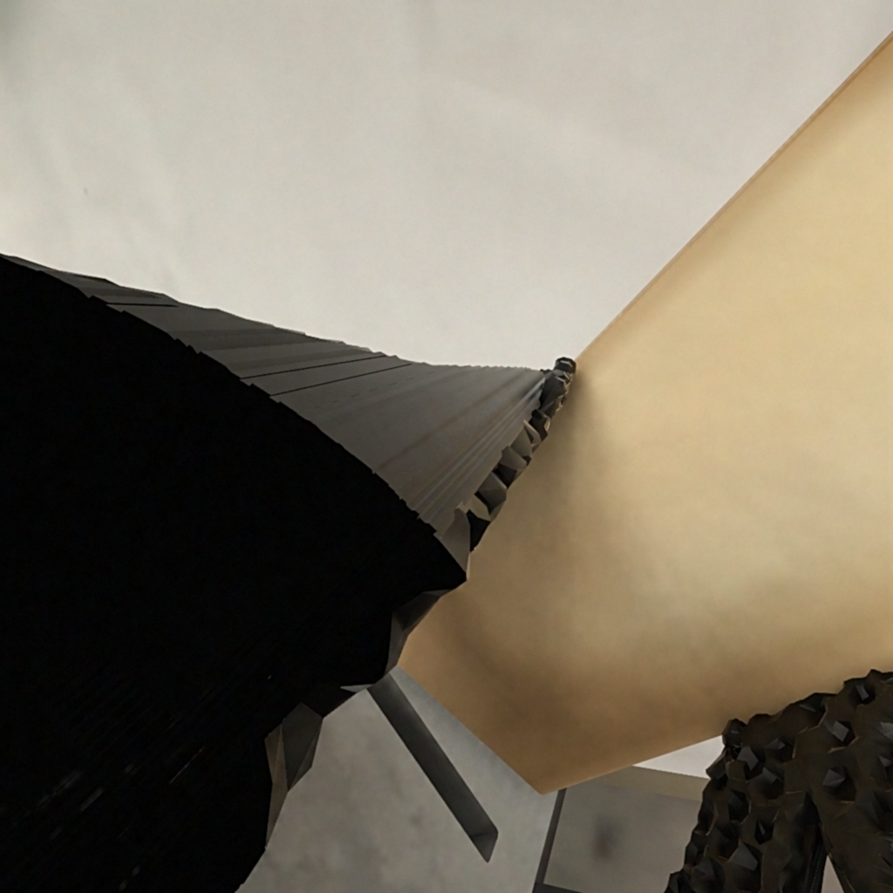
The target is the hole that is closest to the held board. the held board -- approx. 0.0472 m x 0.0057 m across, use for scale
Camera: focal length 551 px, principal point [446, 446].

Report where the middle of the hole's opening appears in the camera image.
[417, 737]

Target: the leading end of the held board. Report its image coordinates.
[444, 690]

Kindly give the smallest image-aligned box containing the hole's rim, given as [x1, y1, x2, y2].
[330, 617, 499, 865]

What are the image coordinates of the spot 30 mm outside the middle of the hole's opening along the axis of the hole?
[555, 689]

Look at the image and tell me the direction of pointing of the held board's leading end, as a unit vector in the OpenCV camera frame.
[-0.53, 0.60, 0.61]

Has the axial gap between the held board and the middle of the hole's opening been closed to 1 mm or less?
No

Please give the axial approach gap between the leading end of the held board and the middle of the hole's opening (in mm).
9.5 mm

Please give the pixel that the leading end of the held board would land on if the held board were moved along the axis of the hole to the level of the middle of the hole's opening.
[406, 705]

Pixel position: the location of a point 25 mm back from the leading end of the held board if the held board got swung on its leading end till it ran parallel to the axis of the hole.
[563, 642]

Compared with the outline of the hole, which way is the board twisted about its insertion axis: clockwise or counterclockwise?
It's twisted counterclockwise.

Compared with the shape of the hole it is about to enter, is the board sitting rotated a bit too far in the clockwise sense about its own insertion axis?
No

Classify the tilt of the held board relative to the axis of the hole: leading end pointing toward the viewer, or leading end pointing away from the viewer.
Away

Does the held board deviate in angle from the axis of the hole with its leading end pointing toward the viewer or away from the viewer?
Away

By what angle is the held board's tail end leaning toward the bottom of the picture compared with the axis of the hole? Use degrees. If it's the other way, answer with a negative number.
-5

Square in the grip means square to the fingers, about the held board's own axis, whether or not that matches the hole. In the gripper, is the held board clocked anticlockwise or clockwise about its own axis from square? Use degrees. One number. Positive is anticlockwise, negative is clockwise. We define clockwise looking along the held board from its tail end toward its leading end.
+1

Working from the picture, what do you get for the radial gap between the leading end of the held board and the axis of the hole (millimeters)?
5.6 mm
